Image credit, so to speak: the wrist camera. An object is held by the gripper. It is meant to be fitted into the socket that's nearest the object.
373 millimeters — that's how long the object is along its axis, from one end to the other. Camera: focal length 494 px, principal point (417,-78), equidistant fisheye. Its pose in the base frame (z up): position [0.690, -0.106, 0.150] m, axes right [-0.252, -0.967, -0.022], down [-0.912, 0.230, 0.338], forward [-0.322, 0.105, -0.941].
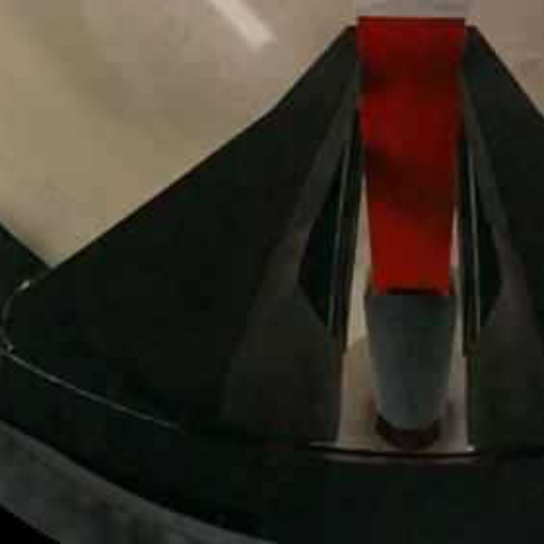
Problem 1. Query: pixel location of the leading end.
(411,402)
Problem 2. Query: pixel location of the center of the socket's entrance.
(410,420)
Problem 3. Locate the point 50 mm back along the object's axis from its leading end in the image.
(411,346)
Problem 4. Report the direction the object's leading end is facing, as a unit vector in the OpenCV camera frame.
[-0.01, 0.98, 0.21]
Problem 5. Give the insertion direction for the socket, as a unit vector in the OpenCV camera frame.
[-0.06, 0.94, 0.34]
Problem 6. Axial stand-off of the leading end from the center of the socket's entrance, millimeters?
Hard to tell from nearly end-on: about 0 to 20 mm. A look from the side would help.
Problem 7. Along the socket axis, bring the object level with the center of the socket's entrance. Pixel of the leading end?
(410,405)
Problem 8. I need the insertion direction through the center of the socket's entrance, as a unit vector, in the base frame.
[-0.95, 0.31, 0.00]
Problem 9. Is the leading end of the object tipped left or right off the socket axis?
Right
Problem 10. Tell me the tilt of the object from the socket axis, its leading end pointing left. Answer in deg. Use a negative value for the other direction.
-3
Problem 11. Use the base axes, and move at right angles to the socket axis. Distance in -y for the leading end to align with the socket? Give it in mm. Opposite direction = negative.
0.3
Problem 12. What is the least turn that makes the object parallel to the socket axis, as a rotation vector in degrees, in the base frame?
[-2, -7, -3]
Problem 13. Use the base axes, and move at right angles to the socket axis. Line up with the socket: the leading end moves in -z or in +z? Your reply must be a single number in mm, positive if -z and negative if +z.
-6.5
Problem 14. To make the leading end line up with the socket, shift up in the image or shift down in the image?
Down
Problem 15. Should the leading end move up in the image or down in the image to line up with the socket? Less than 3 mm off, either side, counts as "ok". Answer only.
Down
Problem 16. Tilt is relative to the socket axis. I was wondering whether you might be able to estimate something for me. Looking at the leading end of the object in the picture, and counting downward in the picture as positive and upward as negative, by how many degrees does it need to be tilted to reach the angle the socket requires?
-8°
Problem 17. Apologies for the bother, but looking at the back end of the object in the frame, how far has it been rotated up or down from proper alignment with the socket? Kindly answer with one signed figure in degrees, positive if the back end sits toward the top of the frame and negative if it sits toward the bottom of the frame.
+8°
